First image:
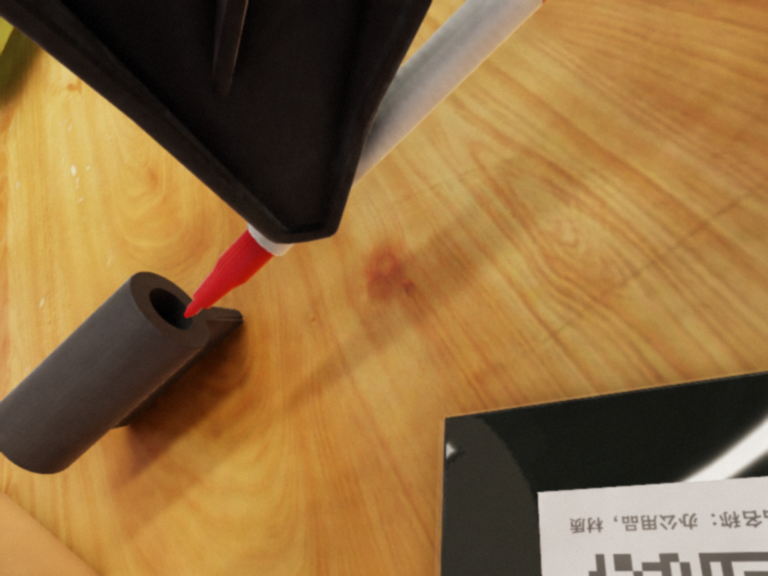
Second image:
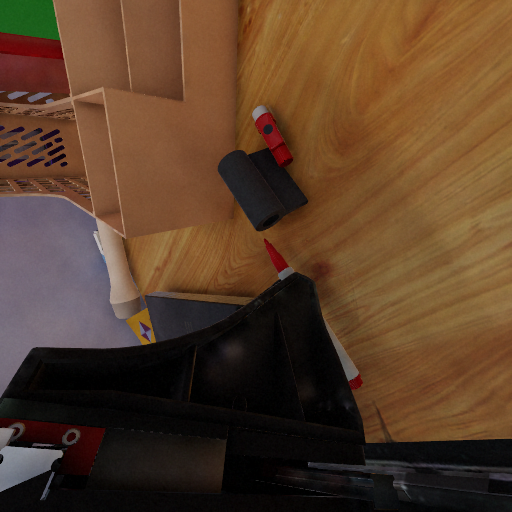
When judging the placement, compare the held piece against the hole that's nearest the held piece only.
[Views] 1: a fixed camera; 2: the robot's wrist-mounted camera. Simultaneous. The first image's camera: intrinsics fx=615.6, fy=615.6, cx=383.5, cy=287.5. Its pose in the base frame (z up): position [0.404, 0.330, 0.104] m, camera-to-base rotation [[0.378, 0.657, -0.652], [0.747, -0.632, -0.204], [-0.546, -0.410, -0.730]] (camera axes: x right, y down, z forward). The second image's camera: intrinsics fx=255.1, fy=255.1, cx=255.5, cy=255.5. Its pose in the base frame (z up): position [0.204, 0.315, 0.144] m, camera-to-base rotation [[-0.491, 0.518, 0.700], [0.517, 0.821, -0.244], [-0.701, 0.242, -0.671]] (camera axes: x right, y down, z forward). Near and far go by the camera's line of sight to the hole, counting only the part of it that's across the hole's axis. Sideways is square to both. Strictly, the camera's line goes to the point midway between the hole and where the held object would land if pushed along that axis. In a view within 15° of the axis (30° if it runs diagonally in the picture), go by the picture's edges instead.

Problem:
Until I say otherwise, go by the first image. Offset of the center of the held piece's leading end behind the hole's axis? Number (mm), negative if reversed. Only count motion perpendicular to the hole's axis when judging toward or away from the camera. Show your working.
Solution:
The first image: leading end at [185, 316], hole at [171, 308]
The second image: leading end at [264, 238], hole at [271, 220]
Let g be the gap along the axis, d the offset away from the first image's camera, and s the offset downward in the first image
s ≈ 3.2 mm
In the first image it looks 0.9 mm out along the axis: 0.89 g + 0.46 d - 0.01 s = 0.9
In the second image it looks -9.8 mm across the axis (right is positive): 1.0 d + 0.03 s = -9.8
Solving: g = 6.2 mm, d = -9.9 mm
Final answer: -9.9
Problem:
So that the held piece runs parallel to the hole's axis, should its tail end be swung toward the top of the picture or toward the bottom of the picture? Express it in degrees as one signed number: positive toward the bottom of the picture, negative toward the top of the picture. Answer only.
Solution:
2
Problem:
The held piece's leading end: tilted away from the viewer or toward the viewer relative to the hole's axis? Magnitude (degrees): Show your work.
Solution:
If it were straight, the held piece would be seen about 63° from end-on
It's seen about 63° from end-on
Its tail end leans 63 - 63 = 0°
Final answer: 0 degrees
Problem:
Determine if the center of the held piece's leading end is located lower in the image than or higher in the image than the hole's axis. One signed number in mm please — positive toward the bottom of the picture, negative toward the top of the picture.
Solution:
3.2
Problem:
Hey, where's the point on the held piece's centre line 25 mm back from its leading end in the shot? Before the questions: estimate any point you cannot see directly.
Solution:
[267, 235]
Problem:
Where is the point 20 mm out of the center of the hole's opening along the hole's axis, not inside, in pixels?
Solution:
[233, 251]
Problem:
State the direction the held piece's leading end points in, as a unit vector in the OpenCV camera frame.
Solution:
[-0.72, 0.65, 0.22]
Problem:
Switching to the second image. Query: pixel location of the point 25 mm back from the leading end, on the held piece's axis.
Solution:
[285, 272]
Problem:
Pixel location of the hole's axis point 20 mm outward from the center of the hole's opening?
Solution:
[288, 247]
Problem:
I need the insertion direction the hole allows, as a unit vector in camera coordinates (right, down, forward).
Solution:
[-0.52, -0.82, 0.24]
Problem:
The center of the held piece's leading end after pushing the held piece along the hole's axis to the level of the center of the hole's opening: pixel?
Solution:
[259, 231]
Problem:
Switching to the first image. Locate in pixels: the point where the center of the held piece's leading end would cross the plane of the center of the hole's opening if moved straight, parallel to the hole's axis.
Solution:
[165, 334]
